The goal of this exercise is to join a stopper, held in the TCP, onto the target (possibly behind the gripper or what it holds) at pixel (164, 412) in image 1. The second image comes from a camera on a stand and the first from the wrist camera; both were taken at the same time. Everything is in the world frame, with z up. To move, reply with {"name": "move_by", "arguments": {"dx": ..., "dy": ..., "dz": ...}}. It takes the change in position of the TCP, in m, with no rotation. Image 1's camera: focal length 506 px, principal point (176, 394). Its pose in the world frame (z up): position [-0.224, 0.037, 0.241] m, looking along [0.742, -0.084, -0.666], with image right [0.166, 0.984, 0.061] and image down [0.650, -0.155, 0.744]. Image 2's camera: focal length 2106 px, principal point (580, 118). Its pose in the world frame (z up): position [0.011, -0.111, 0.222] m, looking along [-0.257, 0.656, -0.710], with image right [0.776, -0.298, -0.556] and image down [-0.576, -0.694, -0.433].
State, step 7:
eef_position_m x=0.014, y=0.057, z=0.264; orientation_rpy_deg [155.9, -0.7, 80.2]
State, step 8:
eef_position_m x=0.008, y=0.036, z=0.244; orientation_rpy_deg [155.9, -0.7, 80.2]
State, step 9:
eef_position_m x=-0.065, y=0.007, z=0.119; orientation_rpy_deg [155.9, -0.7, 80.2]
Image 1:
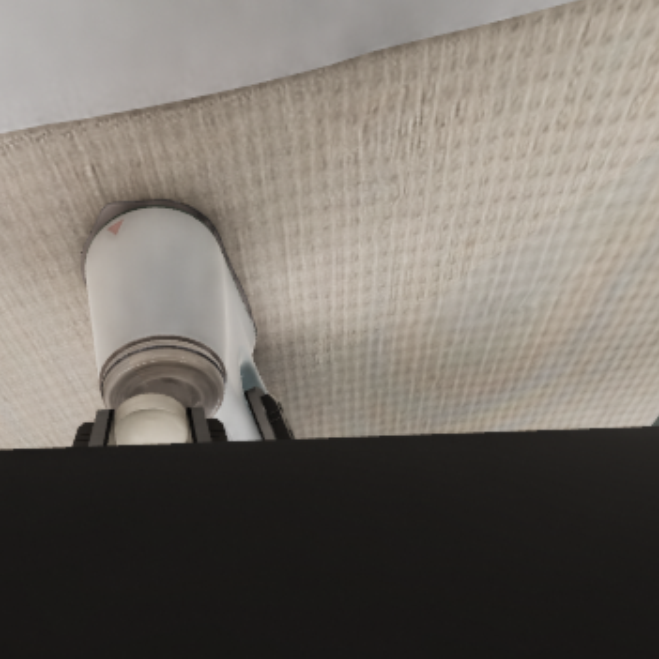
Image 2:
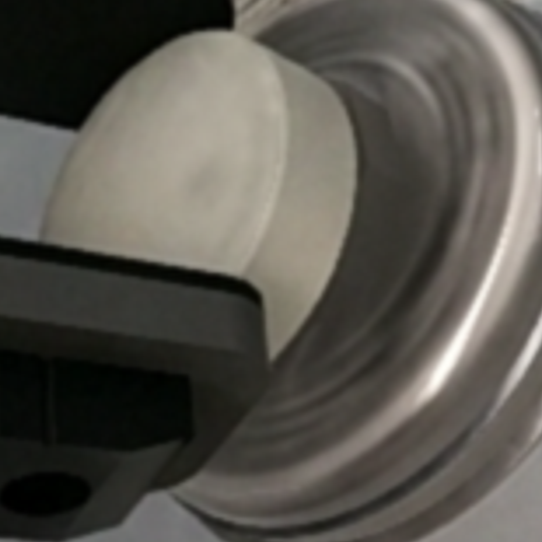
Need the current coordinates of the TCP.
x=-0.065, y=0.007, z=0.119
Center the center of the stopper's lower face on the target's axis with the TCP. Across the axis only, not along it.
{"name": "move_by", "arguments": {"dx": 0.001, "dy": 0.006, "dz": 0.000}}
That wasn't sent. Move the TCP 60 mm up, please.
{"name": "move_by", "arguments": {"dx": 0.000, "dy": 0.000, "dz": 0.060}}
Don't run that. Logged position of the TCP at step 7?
x=0.014, y=0.057, z=0.264
